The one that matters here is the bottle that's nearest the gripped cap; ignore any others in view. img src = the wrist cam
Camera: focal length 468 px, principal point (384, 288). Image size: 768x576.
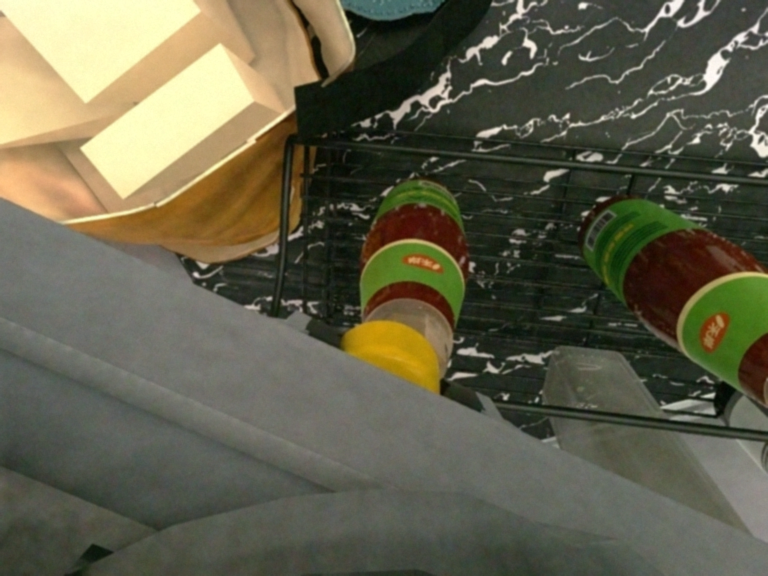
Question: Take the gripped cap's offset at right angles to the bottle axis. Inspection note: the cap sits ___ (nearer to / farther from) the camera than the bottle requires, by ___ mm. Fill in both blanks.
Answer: Nearer to, 1.8 mm
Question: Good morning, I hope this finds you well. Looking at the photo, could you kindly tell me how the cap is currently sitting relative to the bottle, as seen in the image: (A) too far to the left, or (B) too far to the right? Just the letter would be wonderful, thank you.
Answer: A
